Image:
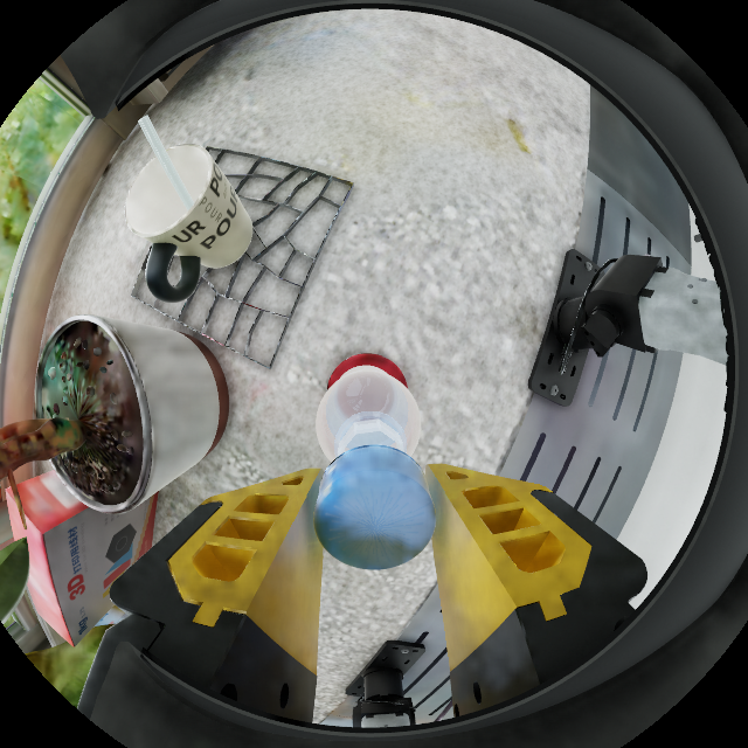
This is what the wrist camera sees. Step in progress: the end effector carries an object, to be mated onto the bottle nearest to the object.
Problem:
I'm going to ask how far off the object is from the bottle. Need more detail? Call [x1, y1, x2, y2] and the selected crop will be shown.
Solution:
[300, 410, 460, 570]
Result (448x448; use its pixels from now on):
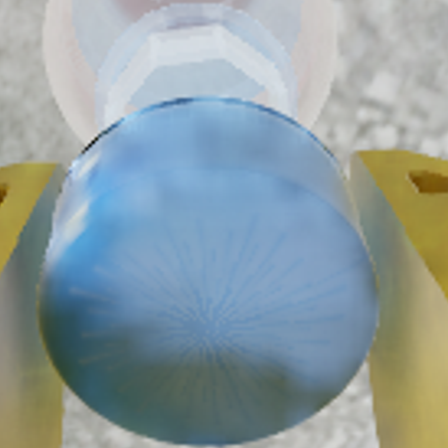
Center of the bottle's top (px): (200, 141)
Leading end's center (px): (205, 231)
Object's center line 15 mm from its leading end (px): (208, 305)
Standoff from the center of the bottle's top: 25.7 mm
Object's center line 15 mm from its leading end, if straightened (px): (211, 298)
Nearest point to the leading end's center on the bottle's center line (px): (207, 216)
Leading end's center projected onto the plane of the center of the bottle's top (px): (198, 153)
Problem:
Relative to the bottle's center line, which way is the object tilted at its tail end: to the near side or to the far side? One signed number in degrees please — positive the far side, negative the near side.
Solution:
2.9
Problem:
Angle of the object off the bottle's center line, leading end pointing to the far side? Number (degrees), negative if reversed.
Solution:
-2.9
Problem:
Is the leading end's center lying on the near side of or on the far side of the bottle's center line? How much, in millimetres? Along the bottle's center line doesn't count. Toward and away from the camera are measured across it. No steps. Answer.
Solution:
Far side, 1.8 mm
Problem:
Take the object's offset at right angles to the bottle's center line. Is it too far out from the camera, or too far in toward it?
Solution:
Too far out from the camera, 1.8 mm.
